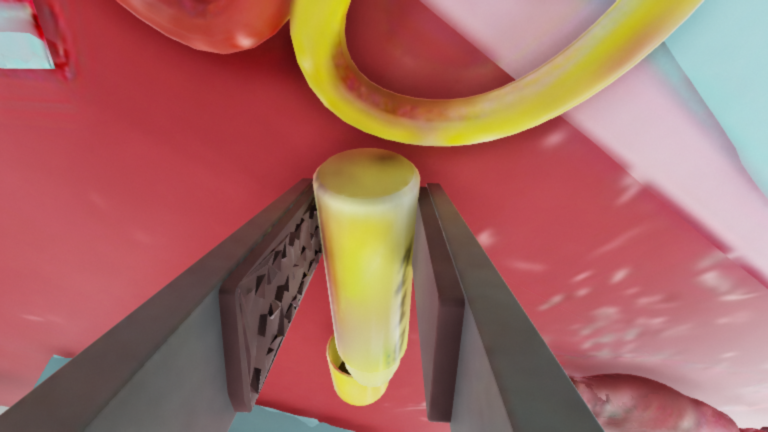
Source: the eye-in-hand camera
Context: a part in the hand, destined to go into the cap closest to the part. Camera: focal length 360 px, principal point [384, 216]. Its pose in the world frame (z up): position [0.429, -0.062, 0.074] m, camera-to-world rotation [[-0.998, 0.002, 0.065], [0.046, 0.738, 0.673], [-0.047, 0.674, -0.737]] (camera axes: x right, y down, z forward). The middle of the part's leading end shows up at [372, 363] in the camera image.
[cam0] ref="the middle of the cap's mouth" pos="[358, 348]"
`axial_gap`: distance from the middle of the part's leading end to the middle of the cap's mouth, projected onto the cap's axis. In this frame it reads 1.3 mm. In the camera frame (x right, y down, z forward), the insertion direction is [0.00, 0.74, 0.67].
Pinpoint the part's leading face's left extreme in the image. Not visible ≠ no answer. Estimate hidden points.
[349, 366]
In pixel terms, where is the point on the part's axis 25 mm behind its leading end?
[371, 323]
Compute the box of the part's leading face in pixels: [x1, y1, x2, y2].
[349, 342, 396, 387]
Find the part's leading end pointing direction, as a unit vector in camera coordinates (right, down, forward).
[0.00, 0.78, 0.62]
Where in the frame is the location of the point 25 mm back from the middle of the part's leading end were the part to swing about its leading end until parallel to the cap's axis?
[370, 327]
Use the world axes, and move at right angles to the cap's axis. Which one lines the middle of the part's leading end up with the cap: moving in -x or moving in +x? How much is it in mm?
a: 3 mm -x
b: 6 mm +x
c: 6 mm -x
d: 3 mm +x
b
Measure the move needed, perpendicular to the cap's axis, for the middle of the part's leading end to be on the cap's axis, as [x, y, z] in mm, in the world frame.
[6.0, -0.3, -6.5]
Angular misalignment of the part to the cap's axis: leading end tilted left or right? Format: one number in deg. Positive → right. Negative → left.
-1
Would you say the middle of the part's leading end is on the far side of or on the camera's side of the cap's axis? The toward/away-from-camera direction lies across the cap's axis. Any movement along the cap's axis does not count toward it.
camera's side
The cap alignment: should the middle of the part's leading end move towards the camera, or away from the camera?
away
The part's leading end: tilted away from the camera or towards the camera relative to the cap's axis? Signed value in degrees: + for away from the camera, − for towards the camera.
-4
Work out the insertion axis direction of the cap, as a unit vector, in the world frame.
[0.04, 1.00, 0.00]
